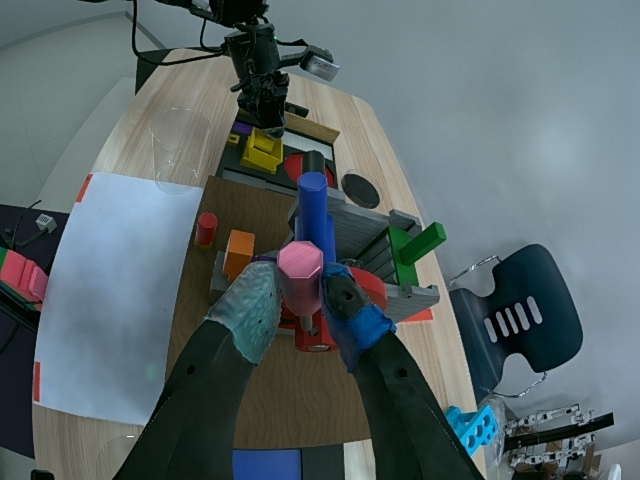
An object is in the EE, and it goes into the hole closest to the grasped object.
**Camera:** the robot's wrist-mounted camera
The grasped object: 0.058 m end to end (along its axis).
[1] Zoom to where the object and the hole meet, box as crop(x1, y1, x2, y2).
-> crop(250, 260, 350, 360)
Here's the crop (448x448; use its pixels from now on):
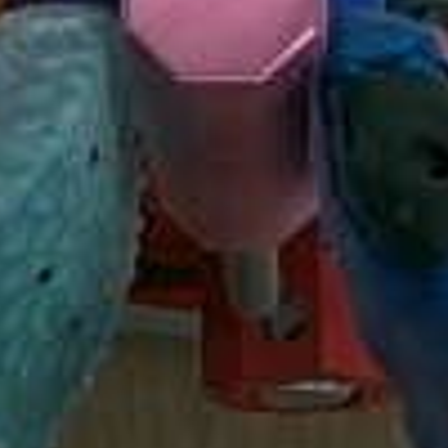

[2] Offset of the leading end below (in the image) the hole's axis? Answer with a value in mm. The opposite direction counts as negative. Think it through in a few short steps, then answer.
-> Leading end at x=254, y=300, hole at x=280, y=316
Gap along the axis ≈ 12.2 mm
Pushed straight in, it lands at x=282, y=329
Its miss has a component of 13.4 px down in the image
Scale that way ≈ 8.78 px/mm
Offset = 13.4 / 8.78 = 1.5 mm
Answer: 1.5

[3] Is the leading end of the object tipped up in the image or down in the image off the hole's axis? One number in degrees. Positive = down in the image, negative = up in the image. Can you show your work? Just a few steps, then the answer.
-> Leading end at x=254, y=300
50 mm back along its center line: x=228, y=59
If it were straight, that would be at x=64, y=93
The difference has a component of 29.6 px up in the image
At about 14.12 px/mm, that's 29.6 / 14.12 = 2.1 mm
Its rear end leans asin(2.1 / 50) = 2° that way, so its leading end points down in the image
Answer: 2

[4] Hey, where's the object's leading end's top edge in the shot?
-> x=254, y=279

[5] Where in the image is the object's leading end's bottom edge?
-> x=254, y=322

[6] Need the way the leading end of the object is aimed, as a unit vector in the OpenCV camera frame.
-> [-0.01, 0.59, 0.81]

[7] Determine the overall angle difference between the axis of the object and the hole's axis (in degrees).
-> 12
